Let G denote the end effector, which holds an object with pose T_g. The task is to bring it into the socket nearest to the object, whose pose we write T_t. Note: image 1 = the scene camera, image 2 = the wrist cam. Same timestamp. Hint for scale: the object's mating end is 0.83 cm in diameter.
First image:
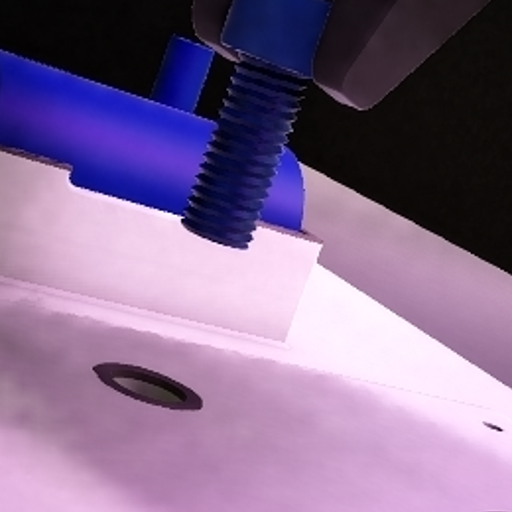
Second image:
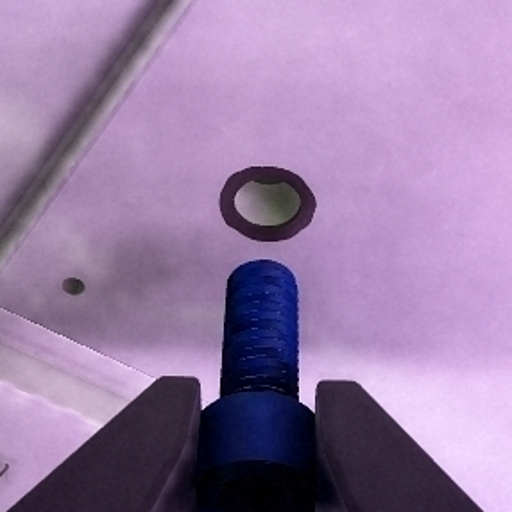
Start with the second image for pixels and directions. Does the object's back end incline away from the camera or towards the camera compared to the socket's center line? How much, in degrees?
Away, 2°
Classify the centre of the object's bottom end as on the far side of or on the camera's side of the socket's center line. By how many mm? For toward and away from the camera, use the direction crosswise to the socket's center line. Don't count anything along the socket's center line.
Camera's side, 3 mm
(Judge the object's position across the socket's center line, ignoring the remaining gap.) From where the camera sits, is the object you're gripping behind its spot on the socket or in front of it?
In front
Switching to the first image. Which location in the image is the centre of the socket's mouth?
(149, 386)
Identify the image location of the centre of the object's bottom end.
(214, 236)
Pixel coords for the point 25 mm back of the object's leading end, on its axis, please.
(290, 20)
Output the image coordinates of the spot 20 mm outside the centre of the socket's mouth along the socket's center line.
(210, 217)
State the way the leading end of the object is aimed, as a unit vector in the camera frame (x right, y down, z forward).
[-0.35, 0.92, 0.16]
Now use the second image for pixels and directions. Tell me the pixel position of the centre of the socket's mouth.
(267, 204)
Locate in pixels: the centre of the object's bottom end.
(262, 285)
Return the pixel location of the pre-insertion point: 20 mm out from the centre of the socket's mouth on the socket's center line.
(262, 314)
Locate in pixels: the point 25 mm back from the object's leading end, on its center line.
(256, 471)
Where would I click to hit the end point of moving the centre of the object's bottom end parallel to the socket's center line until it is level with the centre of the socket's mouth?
(266, 189)
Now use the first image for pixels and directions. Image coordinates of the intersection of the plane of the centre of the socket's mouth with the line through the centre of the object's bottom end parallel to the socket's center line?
(160, 384)
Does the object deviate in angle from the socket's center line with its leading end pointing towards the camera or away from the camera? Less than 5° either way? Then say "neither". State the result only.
neither
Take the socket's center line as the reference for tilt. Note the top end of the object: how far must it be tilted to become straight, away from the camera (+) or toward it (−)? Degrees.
2°
